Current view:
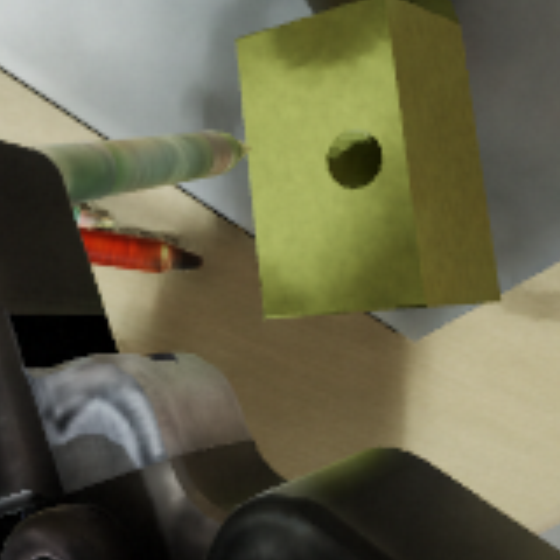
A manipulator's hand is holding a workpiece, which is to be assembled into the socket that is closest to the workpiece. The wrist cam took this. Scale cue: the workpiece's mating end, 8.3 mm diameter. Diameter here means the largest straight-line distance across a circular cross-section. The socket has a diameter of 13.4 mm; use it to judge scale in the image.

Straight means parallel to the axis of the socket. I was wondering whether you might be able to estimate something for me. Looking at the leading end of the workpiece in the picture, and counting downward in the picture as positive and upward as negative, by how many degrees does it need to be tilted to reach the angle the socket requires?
+6°
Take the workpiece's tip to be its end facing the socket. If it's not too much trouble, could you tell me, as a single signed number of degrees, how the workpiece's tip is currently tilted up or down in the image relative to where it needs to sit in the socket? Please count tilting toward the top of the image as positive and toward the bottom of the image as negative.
+6°
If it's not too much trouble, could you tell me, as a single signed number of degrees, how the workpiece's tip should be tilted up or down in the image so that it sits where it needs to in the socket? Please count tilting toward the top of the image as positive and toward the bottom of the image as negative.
-6°
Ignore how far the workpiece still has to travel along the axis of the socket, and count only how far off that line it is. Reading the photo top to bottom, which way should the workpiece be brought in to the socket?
Toward the top
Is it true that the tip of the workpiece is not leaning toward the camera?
Yes
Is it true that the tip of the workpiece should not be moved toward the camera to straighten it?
No
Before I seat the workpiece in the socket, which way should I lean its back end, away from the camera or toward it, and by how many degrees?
Away from the camera, by 15 degrees.
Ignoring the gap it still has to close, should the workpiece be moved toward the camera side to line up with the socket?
Yes
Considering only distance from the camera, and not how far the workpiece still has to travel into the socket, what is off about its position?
It is too far from the camera
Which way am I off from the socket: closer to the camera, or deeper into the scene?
Deeper into the scene.
